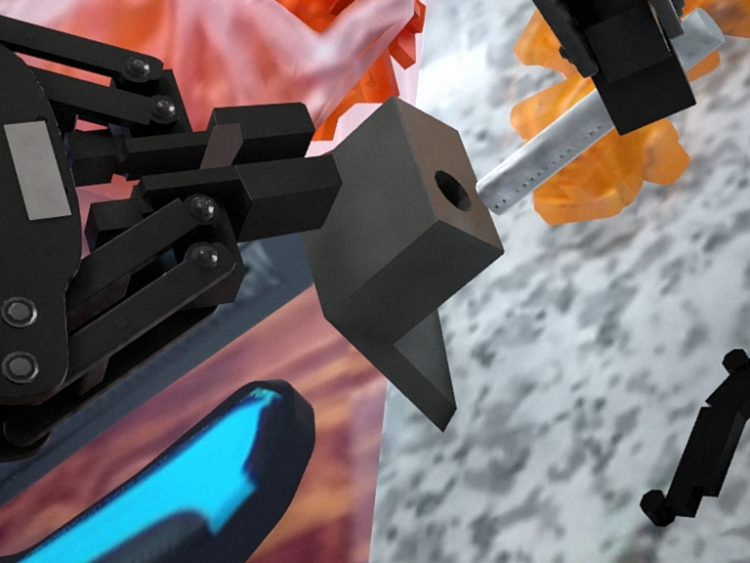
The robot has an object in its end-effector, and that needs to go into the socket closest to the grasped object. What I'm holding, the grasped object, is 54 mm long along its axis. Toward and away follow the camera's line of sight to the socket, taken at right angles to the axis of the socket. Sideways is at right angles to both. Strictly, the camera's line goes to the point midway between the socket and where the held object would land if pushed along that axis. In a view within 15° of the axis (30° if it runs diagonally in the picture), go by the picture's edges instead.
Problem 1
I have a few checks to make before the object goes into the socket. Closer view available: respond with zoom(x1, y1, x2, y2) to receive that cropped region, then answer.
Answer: zoom(400, 40, 650, 290)
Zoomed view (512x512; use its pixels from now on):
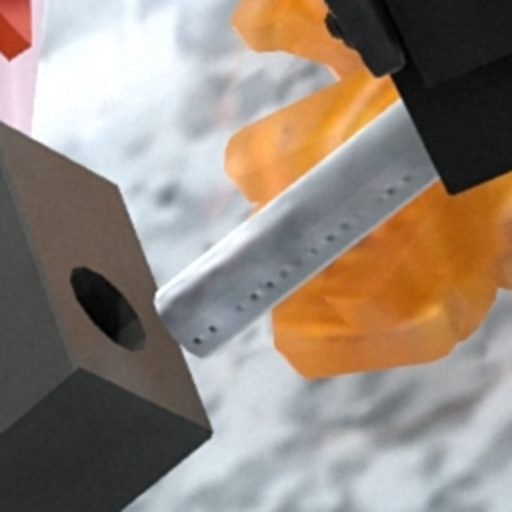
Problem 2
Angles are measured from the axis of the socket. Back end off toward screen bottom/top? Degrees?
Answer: Toward screen bottom, 2°
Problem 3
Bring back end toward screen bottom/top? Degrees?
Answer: Toward screen top, 2°
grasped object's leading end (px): x=183, y=324
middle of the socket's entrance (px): x=108, y=308
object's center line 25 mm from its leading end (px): x=381, y=168
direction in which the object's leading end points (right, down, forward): [-0.70, 0.55, 0.45]
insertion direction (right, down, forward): [-0.68, 0.58, 0.46]
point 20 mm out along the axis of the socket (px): x=257, y=180
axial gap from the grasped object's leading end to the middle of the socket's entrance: 0.0051 m
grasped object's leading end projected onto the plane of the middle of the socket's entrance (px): x=145, y=356
